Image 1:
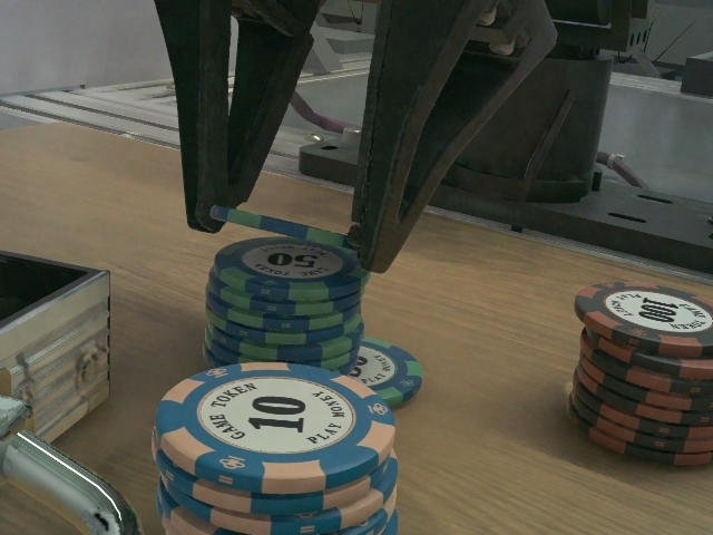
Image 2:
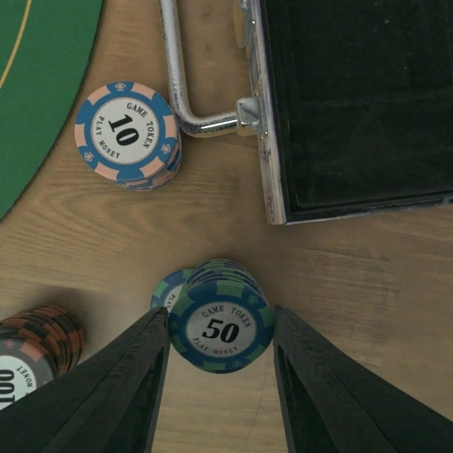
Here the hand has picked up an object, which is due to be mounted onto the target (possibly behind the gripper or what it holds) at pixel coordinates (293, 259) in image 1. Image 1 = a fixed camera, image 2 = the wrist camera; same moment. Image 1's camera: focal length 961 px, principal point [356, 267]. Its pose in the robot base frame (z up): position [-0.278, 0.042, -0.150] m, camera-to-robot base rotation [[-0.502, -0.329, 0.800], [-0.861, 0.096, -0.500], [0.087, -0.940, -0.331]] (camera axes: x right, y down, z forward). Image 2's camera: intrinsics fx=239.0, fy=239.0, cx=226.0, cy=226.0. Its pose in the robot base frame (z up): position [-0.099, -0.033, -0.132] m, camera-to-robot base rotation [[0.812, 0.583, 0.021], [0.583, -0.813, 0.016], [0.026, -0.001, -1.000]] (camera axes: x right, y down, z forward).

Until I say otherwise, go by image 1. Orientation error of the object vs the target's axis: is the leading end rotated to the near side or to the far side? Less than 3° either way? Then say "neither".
Near side
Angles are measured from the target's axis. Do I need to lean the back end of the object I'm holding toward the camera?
Yes.
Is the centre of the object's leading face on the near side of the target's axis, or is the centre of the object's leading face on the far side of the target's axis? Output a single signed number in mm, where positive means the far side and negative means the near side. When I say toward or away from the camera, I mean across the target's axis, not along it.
-3.4
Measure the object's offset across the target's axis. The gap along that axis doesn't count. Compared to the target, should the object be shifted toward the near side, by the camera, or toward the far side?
Toward the far side, 3.4 mm.
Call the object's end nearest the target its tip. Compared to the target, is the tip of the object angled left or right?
Left.
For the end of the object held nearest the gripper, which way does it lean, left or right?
right
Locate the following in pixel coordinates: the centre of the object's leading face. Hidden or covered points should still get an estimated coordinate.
[288, 236]
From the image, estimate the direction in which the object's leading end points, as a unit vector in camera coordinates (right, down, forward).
[-0.23, 0.97, 0.01]
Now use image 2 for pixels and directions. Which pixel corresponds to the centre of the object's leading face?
[221, 324]
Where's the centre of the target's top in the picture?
[221, 326]
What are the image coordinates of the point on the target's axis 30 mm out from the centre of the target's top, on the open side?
[222, 370]
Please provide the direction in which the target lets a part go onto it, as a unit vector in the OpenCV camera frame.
[-0.03, 0.00, 1.00]
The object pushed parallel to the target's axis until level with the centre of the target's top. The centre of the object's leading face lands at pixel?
[221, 317]
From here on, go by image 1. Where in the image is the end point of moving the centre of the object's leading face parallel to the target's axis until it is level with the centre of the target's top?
[286, 263]
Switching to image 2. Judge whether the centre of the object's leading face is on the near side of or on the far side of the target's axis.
Near side
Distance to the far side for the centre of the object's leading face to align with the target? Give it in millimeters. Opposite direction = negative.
3.8
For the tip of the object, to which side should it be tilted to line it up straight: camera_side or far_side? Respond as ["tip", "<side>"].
["tip", "far_side"]
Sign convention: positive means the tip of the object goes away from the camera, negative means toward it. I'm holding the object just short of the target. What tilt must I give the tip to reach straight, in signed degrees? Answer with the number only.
20.0
